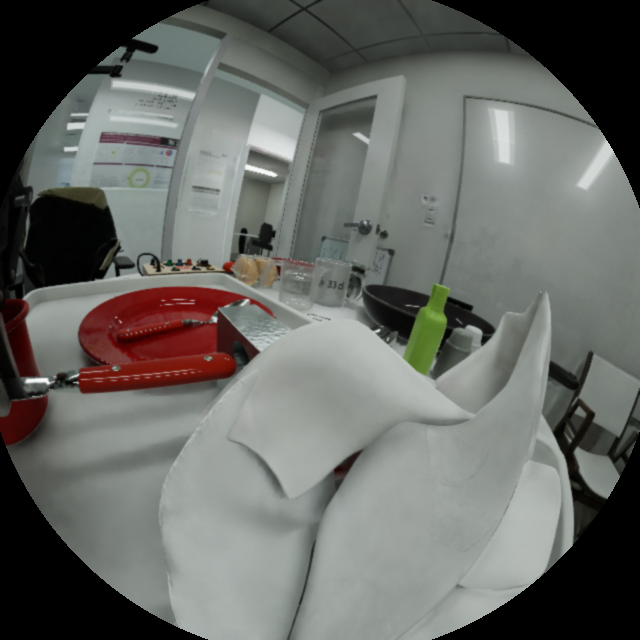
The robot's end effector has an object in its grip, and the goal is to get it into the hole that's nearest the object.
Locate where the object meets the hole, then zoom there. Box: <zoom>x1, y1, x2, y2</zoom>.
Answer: <zoom>110, 260, 290, 440</zoom>
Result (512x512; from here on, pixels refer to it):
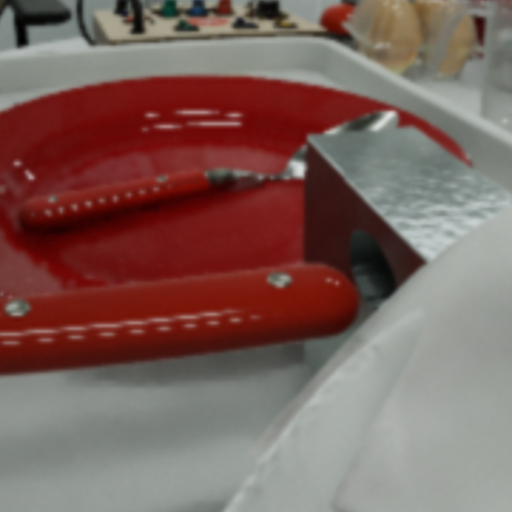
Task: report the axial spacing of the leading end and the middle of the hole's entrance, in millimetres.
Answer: 5 mm
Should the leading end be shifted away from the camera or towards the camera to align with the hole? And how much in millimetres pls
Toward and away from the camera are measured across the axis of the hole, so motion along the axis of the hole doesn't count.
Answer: away, 2 mm
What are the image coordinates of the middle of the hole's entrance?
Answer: (372, 273)
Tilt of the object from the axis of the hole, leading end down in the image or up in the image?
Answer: down
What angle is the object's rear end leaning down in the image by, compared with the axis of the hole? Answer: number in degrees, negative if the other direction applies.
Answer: -4
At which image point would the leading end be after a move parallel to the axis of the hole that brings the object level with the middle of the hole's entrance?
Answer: (378, 289)
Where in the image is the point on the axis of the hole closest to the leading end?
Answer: (349, 277)
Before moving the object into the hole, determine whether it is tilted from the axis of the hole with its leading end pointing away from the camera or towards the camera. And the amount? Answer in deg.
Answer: away, 2°
